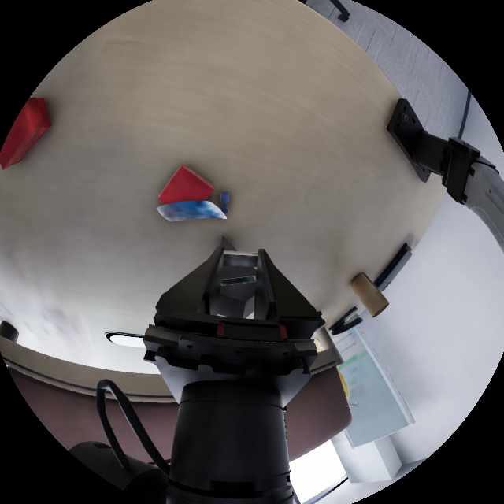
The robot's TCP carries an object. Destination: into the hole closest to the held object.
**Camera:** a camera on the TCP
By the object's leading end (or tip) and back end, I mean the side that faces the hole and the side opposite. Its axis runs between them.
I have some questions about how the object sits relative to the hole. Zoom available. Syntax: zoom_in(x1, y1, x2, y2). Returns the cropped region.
zoom_in(190, 220, 290, 320)
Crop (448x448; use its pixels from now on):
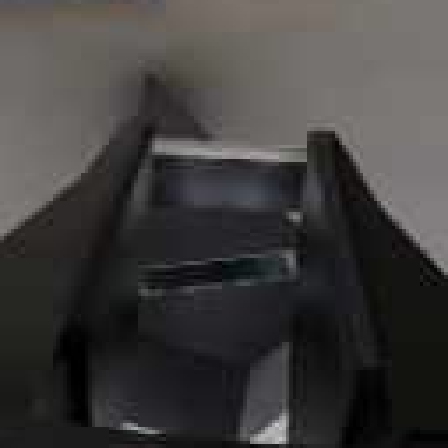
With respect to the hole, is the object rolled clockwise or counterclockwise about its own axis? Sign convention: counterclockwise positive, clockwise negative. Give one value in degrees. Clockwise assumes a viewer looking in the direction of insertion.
-11
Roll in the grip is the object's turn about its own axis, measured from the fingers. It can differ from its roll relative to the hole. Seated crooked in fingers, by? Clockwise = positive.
-6°
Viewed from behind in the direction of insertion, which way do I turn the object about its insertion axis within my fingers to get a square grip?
Clockwise
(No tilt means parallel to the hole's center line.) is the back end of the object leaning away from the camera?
yes
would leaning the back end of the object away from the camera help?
no
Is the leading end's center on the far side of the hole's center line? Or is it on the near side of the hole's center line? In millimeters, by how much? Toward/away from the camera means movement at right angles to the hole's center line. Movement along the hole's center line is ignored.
0.1 mm to the far side
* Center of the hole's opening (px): (217, 273)
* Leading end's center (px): (228, 199)
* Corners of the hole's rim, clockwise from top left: (140, 269), (283, 252), (293, 276), (147, 294)
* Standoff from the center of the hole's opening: 20.3 mm
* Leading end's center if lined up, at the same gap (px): (227, 200)
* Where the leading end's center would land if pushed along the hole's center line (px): (218, 273)
